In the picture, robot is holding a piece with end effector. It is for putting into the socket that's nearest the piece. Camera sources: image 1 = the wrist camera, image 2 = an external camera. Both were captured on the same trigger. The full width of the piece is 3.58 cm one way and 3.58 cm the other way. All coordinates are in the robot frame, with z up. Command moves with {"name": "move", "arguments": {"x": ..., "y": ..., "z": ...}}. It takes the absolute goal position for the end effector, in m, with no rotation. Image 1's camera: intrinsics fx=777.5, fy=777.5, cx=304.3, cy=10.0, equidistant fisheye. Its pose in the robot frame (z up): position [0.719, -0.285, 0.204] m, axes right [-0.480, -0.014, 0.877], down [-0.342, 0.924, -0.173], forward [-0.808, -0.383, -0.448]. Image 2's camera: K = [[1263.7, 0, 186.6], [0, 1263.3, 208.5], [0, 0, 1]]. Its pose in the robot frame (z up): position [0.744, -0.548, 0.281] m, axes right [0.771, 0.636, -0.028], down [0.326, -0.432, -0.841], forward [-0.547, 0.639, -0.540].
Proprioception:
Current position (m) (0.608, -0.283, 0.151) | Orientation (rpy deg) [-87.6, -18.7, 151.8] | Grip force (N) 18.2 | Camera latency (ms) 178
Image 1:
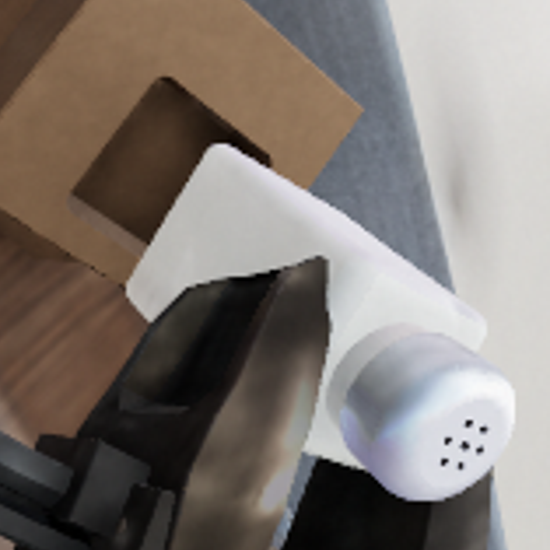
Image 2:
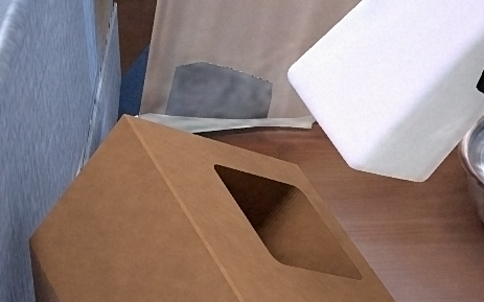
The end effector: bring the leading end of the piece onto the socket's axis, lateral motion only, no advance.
{"name": "move", "arguments": {"x": 0.613, "y": -0.288, "z": 0.151}}
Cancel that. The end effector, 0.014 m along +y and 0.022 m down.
{"name": "move", "arguments": {"x": 0.608, "y": -0.269, "z": 0.129}}
